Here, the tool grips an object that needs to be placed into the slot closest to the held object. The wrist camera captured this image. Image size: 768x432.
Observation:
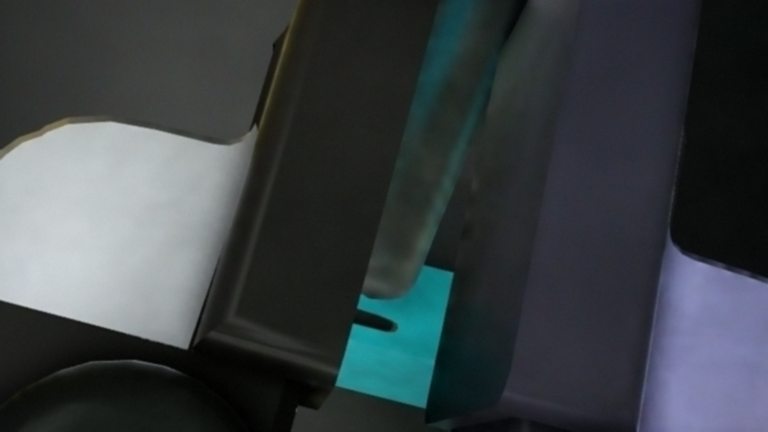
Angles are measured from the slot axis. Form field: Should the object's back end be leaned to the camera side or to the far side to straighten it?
The back end should be leaned 5° to the far side.

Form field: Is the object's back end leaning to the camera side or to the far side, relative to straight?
The back end leans 5° to the camera side.

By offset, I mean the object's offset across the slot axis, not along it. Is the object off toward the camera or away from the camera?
toward the camera

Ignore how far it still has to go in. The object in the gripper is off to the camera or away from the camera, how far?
To the camera, 2.3 mm.

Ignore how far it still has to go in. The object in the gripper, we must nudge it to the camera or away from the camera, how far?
Away from the camera, 2.3 mm.
